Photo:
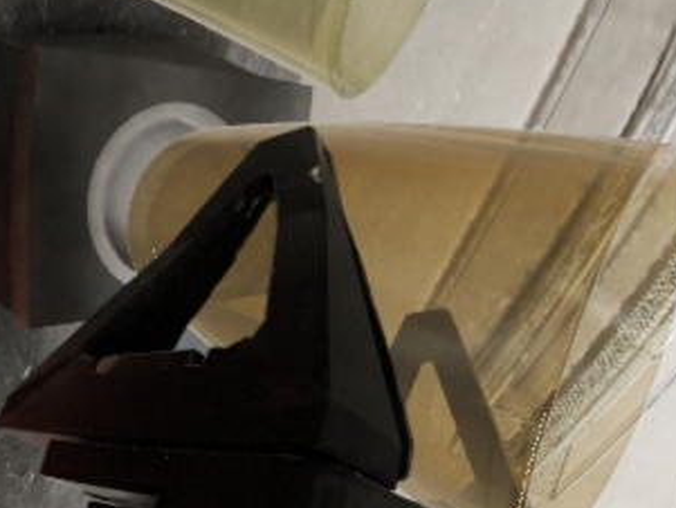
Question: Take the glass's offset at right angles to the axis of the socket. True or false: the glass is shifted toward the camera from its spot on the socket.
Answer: True

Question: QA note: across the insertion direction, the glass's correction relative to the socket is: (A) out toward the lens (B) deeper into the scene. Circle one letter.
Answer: B

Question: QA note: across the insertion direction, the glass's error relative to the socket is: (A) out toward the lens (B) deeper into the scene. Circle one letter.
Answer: A

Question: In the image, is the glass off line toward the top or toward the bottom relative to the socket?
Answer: Toward the bottom

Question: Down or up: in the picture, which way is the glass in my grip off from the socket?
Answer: down

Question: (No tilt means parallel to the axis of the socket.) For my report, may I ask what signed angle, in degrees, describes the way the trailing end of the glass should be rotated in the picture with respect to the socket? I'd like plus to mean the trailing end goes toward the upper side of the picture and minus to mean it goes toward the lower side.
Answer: +2°

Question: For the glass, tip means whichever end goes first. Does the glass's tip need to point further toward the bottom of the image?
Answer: Yes
